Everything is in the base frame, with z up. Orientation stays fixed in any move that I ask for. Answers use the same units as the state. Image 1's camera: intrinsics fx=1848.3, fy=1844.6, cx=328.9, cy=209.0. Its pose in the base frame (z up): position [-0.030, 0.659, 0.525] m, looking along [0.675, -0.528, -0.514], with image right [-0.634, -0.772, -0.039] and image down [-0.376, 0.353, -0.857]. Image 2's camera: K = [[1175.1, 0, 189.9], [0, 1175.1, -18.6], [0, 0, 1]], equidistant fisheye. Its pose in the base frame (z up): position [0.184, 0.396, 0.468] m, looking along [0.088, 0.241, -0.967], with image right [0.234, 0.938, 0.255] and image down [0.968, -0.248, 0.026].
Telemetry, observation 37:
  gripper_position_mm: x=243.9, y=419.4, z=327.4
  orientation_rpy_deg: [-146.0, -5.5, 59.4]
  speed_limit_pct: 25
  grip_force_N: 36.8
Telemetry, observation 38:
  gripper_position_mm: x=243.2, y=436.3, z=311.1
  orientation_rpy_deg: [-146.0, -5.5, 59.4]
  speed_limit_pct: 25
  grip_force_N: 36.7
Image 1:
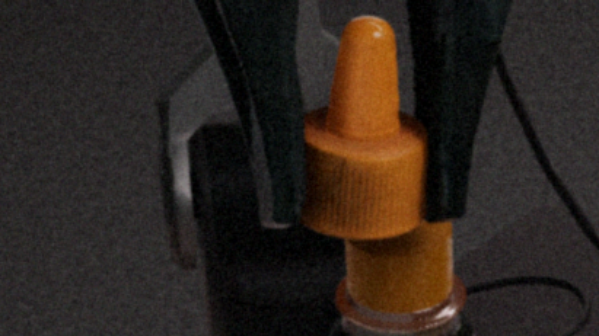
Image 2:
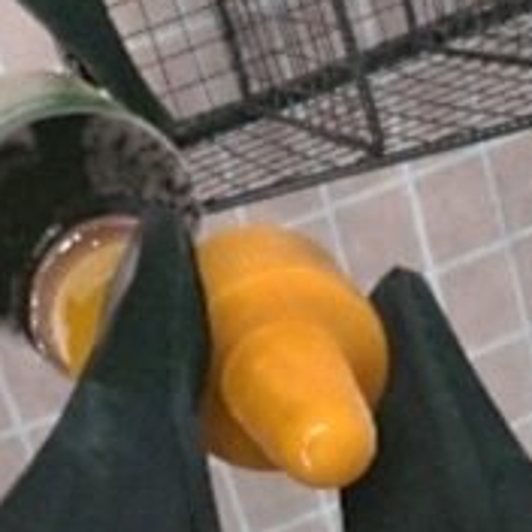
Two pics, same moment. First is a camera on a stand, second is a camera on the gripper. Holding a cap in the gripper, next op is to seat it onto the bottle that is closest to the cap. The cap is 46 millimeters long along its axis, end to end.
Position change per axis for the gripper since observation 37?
x=-0.7, y=16.9, z=-16.3
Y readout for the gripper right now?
436.3 mm
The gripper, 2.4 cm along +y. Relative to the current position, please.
x=0.0, y=24.0, z=0.0
